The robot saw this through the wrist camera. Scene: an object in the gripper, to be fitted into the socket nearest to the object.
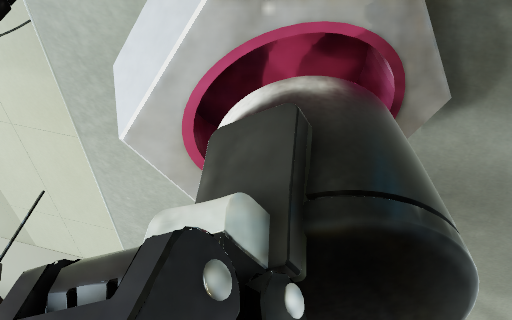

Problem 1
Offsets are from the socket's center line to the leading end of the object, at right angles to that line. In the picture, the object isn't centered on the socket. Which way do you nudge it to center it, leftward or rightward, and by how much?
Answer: Rightward, 1 mm
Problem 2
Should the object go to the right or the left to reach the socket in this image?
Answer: The right
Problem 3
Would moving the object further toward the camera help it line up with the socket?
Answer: Yes
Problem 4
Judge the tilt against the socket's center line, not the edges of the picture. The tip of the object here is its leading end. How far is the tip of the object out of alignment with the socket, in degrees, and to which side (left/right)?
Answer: 7 degrees, right
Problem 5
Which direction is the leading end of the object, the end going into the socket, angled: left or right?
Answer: right
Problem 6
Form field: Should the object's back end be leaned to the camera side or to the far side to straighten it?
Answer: The back end should be leaned 9° to the far side.
